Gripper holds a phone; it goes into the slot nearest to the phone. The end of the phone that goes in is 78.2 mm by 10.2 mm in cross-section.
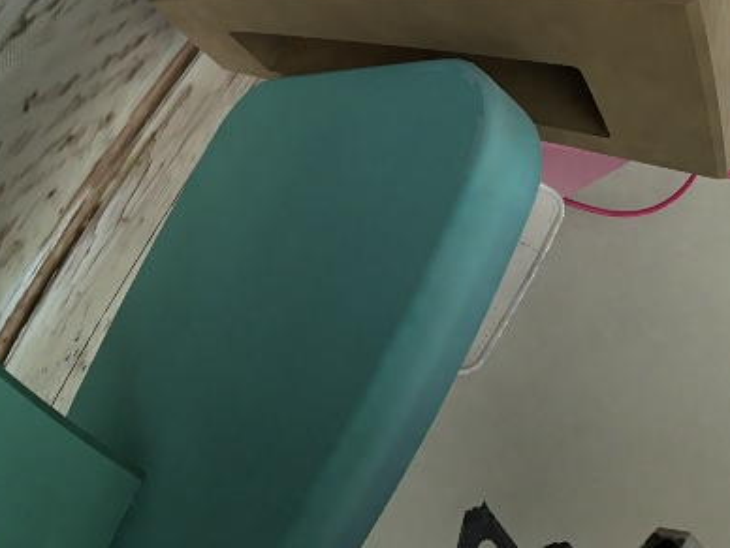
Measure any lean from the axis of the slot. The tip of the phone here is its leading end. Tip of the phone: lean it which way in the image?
Right

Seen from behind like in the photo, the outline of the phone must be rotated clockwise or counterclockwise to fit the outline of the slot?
clockwise
